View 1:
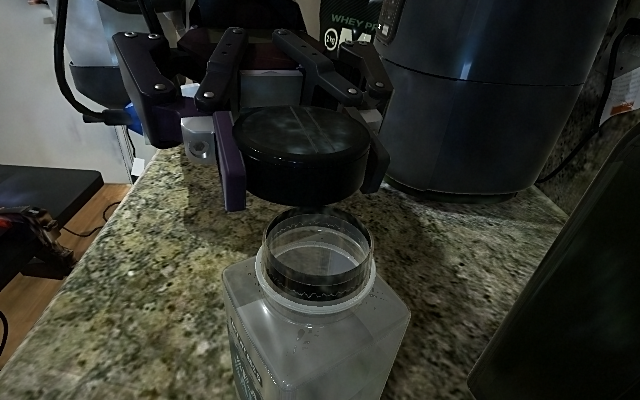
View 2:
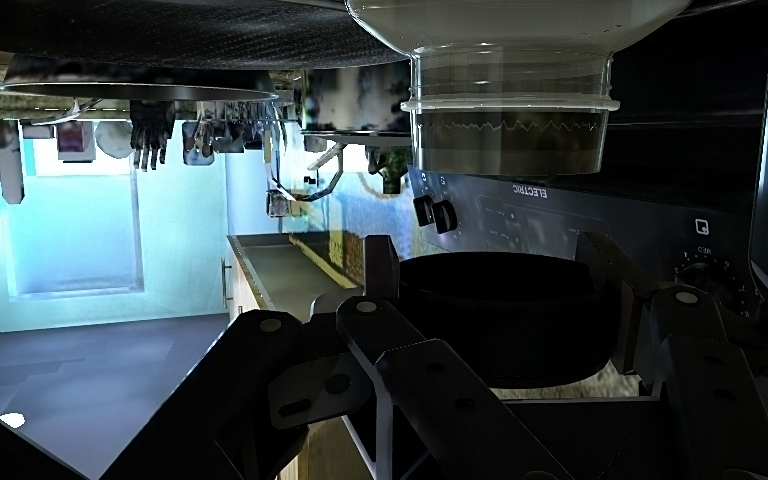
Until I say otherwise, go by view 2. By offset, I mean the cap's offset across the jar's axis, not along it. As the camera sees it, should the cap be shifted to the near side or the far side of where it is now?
the far side
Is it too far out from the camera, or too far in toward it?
Too far in toward the camera, 17.0 mm.
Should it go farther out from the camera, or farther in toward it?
Farther out from the camera, 17.0 mm.
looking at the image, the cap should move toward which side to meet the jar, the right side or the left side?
the right side
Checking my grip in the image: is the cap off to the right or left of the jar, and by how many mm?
Left, 0.8 mm
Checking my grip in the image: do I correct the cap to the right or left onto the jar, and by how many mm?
Right, 0.8 mm
